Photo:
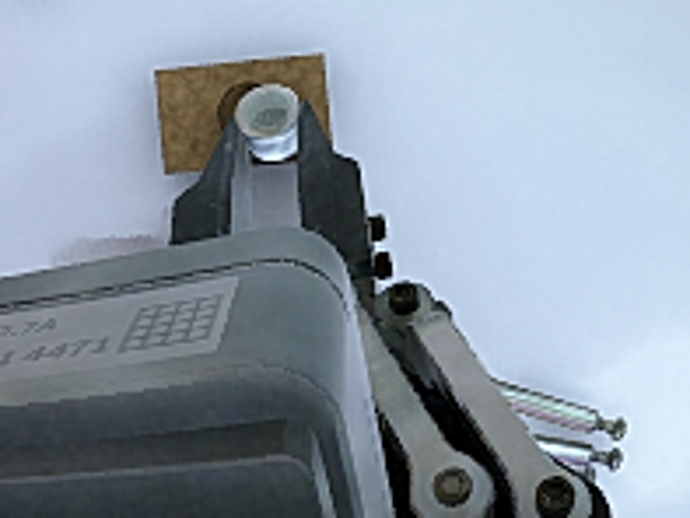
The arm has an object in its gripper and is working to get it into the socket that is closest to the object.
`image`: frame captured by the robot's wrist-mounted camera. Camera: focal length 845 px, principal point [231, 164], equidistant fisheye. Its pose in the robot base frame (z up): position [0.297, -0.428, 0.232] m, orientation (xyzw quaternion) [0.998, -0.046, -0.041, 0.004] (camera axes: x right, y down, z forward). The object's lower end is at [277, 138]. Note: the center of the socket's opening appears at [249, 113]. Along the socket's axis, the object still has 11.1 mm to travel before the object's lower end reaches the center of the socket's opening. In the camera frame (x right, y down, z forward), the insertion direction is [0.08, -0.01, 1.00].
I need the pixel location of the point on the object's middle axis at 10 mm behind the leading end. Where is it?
[268, 114]
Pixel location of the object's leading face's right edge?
[307, 134]
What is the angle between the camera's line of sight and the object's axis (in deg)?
36
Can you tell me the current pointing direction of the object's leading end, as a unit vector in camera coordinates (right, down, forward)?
[0.25, 0.52, 0.82]
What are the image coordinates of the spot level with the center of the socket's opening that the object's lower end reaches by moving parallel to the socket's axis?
[278, 138]
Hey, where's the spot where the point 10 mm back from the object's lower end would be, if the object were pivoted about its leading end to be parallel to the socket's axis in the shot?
[276, 137]
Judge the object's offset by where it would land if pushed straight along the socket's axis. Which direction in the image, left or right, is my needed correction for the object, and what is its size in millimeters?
Left, 7.4 mm
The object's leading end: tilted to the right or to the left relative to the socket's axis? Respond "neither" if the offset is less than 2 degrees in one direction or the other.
Right
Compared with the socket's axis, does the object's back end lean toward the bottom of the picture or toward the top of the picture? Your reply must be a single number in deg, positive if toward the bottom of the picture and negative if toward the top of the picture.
-32
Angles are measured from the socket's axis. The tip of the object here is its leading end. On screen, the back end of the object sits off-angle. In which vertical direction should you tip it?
Down
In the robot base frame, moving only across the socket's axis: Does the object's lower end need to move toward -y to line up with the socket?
No
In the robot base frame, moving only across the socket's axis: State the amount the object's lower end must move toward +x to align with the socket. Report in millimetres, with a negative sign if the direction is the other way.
-6.8
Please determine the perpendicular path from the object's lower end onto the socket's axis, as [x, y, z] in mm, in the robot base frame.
[-6.8, 7.0, 0.0]
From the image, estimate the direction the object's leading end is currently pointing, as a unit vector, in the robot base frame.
[0.13, -0.54, -0.83]
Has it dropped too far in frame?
Yes
